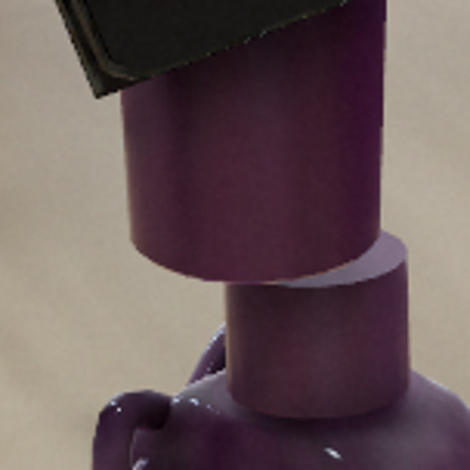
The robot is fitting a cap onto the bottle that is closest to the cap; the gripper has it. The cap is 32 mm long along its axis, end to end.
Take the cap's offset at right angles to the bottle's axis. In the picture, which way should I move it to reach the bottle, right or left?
right
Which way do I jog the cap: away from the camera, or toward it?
away
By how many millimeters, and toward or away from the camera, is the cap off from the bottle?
8.5 mm toward the camera.
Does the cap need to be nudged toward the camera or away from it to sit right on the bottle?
Away from it
